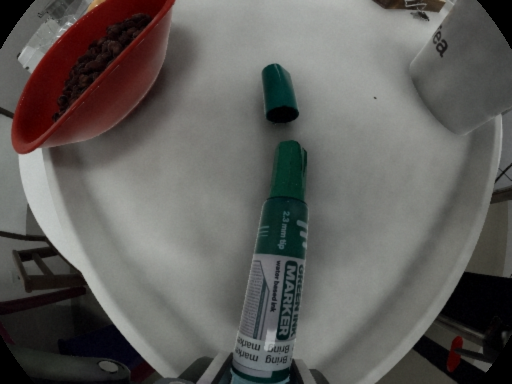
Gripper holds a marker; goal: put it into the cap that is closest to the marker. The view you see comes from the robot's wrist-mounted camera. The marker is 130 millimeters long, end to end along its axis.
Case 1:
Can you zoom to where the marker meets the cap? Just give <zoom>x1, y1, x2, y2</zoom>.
<zoom>160, 60, 380, 280</zoom>
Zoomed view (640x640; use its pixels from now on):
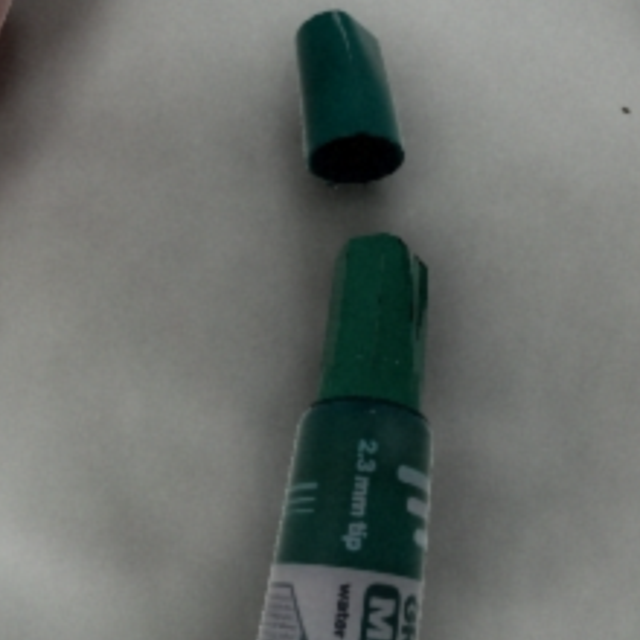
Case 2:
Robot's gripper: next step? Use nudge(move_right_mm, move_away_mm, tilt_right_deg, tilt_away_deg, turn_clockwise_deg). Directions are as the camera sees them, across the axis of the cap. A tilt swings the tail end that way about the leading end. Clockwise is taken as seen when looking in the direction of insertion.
nudge(-2.5, -0.4, 10, 16, 0)
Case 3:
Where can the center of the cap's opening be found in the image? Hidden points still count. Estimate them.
[354, 160]
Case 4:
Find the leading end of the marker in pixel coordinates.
[382, 261]
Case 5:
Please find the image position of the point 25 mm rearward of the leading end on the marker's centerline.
[369, 399]
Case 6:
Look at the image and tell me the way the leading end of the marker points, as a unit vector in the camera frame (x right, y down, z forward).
[0.16, -0.91, 0.39]
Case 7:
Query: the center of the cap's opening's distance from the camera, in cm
10.8 cm
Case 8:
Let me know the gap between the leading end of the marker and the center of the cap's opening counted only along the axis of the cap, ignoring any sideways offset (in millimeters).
20
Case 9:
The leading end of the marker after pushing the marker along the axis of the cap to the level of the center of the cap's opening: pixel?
[368, 160]
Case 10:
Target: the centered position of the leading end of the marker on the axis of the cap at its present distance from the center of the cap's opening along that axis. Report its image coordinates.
[367, 262]
